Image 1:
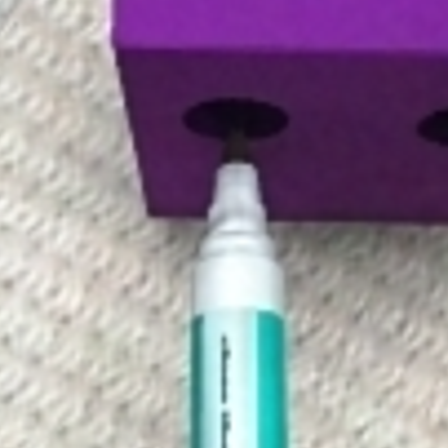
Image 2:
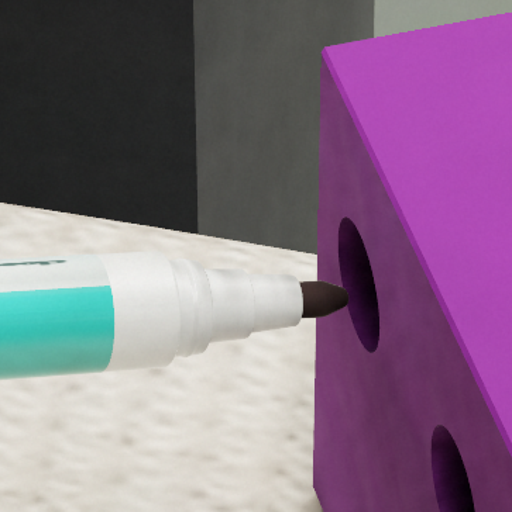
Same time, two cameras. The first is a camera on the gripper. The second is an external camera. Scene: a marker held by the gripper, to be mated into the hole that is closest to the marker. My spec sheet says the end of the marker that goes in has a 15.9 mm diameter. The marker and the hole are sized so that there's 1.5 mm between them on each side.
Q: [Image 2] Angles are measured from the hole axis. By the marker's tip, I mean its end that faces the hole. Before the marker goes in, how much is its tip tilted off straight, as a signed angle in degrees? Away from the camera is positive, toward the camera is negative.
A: +8°
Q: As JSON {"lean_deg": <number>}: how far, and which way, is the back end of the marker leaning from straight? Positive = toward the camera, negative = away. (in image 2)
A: {"lean_deg": 8}
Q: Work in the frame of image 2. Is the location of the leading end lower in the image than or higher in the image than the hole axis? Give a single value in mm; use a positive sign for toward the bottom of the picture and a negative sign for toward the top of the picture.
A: 1
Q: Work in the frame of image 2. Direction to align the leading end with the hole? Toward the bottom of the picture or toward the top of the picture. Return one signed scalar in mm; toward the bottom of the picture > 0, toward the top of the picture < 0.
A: -1
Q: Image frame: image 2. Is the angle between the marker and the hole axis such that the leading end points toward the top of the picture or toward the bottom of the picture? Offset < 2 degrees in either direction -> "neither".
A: Down
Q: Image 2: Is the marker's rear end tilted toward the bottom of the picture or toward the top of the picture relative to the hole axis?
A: Up
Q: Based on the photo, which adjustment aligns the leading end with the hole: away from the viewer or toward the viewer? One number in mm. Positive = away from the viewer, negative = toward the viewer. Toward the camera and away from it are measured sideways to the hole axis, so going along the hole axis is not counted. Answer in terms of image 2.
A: -1
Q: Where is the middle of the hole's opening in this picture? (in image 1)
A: (236,120)
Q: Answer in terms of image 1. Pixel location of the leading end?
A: (236,133)
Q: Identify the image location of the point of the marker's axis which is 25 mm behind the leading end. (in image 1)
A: (237,264)
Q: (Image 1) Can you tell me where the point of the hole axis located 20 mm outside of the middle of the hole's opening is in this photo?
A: (234,233)
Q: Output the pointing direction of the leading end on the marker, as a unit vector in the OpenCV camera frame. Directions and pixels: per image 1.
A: [-0.01, -0.97, 0.24]
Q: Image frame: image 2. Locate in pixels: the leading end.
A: (346,297)
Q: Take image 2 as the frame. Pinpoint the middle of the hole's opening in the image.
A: (358,284)
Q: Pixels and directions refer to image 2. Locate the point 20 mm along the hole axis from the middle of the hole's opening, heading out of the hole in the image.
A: (217,313)
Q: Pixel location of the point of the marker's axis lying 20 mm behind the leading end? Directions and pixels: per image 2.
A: (209,306)
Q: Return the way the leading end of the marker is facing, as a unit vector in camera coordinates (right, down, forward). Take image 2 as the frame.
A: [0.94, -0.04, 0.34]
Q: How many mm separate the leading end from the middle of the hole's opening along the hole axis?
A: 2 mm
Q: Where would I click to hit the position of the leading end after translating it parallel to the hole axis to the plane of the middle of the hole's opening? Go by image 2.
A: (358,294)
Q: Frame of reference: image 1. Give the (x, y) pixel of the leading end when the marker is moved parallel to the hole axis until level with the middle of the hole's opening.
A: (236,124)
